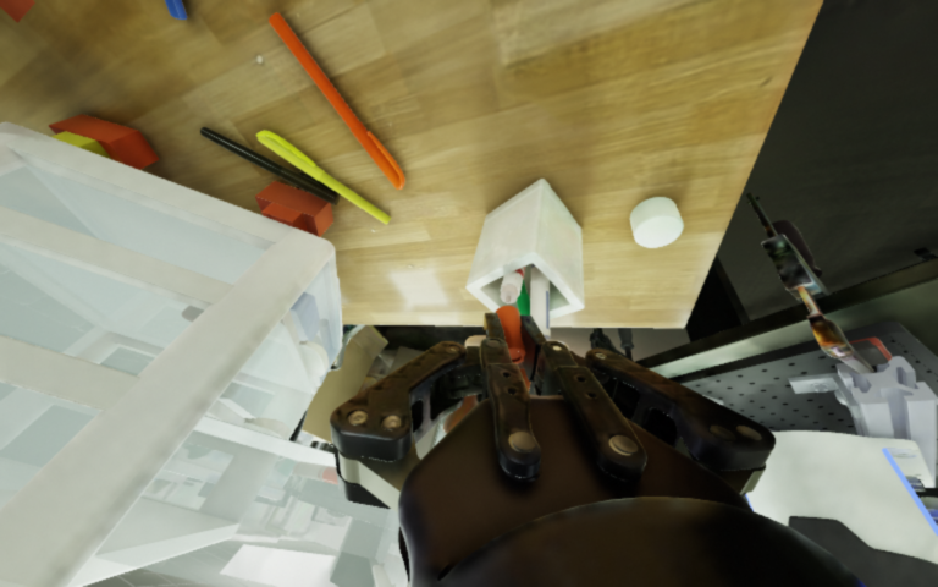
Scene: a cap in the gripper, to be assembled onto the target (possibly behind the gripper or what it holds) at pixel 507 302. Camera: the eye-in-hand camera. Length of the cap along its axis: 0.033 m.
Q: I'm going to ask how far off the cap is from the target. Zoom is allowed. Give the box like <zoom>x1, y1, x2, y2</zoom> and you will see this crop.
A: <zoom>440, 240, 570, 370</zoom>
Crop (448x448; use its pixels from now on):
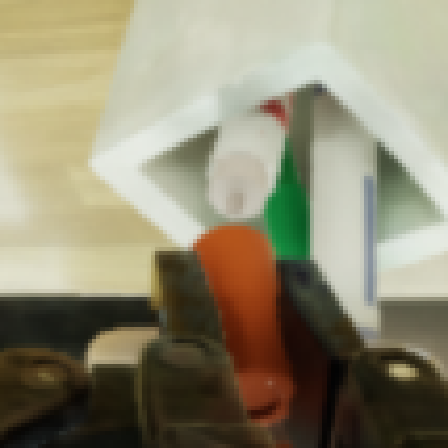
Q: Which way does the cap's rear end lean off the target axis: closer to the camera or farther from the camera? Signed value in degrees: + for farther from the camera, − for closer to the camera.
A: -13
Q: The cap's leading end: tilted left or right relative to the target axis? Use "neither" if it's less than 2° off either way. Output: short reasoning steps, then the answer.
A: Leading end at (230, 257)
30 mm back along its center line: (251, 385)
If it were straight, that would be at (205, 405)
The difference has a component of 41.2 px right
At about 6.34 px/mm, that's 41.2 / 6.34 = 6.5 mm
Its rear end leans asin(6.5 / 30) = 13° that way, so its leading end points left
Final answer: left
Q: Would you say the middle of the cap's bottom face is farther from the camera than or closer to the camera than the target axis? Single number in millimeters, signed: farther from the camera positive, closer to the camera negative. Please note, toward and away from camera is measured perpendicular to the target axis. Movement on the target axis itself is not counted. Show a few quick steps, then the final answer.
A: Leading end at (230, 257), target at (232, 216)
Gap along the axis ≈ 16.8 mm
Pushed straight on, it lands at (241, 187)
Its miss has a component of 29.8 px closer to the camera
Scale that way ≈ 3.21 px/mm
Offset = 29.8 / 3.21 = 9.3 mm
Final answer: -9.3
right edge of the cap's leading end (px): (273, 258)
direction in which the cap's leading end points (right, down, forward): [-0.01, -0.61, 0.79]
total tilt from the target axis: 18°
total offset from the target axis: 9.3 mm
